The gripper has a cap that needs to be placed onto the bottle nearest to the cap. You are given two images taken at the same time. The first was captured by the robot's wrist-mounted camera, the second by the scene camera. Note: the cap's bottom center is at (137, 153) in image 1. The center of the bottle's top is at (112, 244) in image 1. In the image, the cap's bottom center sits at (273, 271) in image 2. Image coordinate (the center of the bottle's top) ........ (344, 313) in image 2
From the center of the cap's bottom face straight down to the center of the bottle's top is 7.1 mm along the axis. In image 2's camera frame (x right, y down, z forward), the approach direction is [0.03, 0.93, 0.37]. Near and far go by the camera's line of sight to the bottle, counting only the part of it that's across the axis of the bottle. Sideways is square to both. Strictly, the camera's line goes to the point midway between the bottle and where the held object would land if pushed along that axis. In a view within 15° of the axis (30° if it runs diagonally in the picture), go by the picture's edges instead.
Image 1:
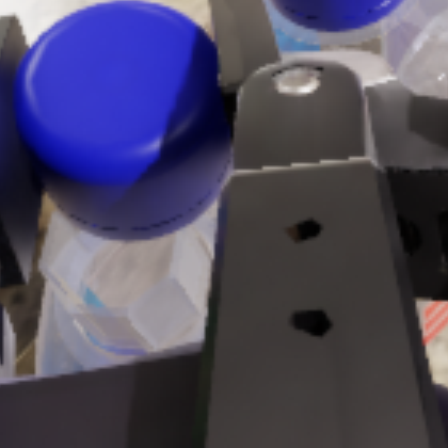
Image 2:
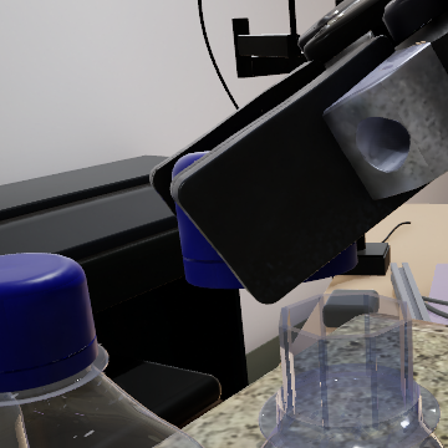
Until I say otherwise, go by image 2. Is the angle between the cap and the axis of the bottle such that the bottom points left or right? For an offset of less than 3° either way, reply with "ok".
ok
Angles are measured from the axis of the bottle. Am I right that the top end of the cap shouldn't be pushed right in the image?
No
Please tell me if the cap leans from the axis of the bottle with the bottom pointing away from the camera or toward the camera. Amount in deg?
toward, 7°
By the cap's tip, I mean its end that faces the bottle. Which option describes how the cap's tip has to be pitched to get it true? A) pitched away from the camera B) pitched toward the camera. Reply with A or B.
A
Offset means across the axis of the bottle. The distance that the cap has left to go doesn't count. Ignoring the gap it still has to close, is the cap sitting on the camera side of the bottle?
No
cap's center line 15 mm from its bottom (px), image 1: (120, 97)
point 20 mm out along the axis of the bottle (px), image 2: (339, 197)
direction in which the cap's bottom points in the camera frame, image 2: [0.08, 0.96, 0.26]
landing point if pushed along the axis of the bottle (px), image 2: (276, 309)
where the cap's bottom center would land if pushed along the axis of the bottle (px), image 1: (149, 175)
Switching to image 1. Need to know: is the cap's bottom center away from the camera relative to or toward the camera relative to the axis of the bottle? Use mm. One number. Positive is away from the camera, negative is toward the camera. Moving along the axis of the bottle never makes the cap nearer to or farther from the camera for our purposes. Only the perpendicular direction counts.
+6.6
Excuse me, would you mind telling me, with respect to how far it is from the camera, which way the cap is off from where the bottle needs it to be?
Too far from the camera
